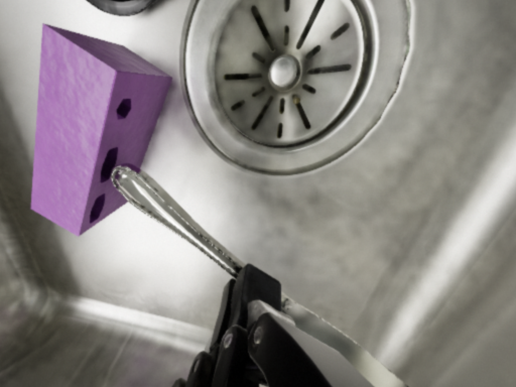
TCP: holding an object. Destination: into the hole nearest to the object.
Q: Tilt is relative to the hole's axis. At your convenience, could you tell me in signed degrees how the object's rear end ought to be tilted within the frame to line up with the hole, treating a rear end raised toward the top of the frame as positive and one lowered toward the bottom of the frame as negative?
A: +7°
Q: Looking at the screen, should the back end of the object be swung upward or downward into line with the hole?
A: upward
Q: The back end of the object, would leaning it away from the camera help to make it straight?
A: Yes
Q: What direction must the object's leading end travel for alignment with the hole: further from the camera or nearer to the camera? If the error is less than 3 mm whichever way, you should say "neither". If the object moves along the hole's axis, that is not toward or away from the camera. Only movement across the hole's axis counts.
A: neither
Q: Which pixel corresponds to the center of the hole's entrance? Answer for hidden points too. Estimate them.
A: [109, 165]
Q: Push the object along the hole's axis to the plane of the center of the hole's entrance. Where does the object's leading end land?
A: [109, 166]
